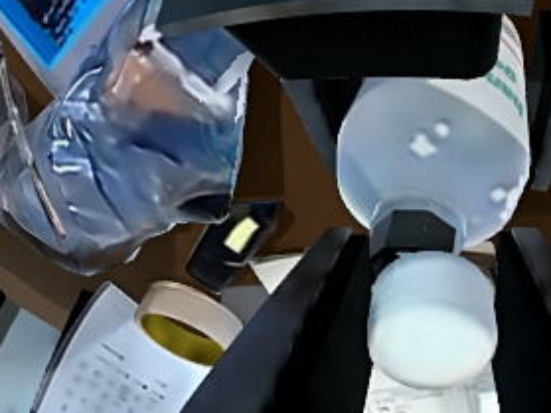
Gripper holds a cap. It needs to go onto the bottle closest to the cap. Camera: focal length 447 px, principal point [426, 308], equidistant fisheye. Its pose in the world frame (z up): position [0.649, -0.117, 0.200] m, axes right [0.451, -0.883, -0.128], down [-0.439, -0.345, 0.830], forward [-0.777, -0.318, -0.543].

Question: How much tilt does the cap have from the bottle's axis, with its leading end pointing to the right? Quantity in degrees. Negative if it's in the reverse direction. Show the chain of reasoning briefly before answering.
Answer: Leading end at [432, 301]
10 mm back along its center line: [431, 340]
If it were straight, that would be at [425, 349]
The difference has a component of 4.2 px to the right
At about 5.96 px/mm, that's 4.2 / 5.96 = 0.7 mm
Its tail end leans asin(0.7 / 10) = 4° that way, so its leading end points to the left
So: -4
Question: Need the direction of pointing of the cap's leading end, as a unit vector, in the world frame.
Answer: [-0.30, -0.04, -0.95]
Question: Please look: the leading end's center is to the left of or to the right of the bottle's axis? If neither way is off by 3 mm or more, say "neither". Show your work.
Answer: Leading end at [432, 301], bottle at [409, 276]
Gap along the axis ≈ 4.0 mm
Pushed straight on, it lands at [434, 283]
Its miss has a component of 26.6 px to the right
Scale that way ≈ 5.38 px/mm
Offset = 26.6 / 5.38 = 4.9 mm
So: right
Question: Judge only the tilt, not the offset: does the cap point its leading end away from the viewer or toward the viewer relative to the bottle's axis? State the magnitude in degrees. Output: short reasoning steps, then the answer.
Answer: If it were straight, the cap would be seen about 56° from end-on
It's seen about 40° from end-on
Its tail end leans 56 - 40 = 16° toward the viewer, so its leading end points away from the viewer
So: 16° away
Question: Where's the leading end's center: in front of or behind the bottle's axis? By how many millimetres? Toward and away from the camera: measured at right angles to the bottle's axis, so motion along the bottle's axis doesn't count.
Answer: 0.9 mm behind
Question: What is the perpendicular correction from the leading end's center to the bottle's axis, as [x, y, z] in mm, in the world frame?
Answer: [-0.9, 5.0, 0.0]
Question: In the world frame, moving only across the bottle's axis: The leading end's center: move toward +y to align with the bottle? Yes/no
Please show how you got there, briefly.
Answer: Move to the right ≈ -4.9 mm, along [0.36, -0.93, 0.00]
Move away from the viewer ≈ -0.9 mm, along [-0.93, -0.36, 0.00]
y: -4.9 × -0.93 + -0.9 × -0.36 = 4.9 mm
So: yes
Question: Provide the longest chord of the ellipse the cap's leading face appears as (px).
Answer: 120
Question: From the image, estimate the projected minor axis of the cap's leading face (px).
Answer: 92
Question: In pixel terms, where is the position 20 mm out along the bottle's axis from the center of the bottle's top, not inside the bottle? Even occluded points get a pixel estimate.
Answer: [390, 374]
